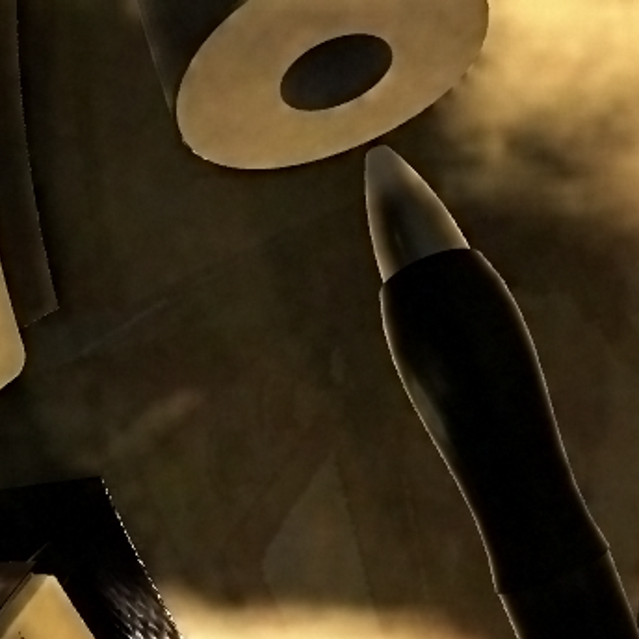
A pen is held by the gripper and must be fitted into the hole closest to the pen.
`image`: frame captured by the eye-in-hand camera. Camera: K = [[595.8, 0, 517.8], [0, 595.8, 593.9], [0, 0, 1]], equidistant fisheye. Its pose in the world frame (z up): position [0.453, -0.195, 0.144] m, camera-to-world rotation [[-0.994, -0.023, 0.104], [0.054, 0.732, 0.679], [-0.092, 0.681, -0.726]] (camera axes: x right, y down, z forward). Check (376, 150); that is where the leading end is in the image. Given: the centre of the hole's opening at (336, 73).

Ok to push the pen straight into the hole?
Not yet. Swing the pen's tail end 2° to the right and 3° away from the viewer, pivoting on its leading end. Shift the pen 2.2 mm away from the viewer. Then guide it straight in.
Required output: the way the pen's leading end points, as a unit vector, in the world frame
[0.37, -0.82, -0.44]
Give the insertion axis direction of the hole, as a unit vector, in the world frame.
[0.40, -0.83, -0.38]
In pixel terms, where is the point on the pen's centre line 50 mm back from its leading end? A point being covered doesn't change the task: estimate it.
(556, 586)
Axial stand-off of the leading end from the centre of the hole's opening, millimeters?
14.4 mm
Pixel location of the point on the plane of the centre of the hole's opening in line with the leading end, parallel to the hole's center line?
(333, 63)
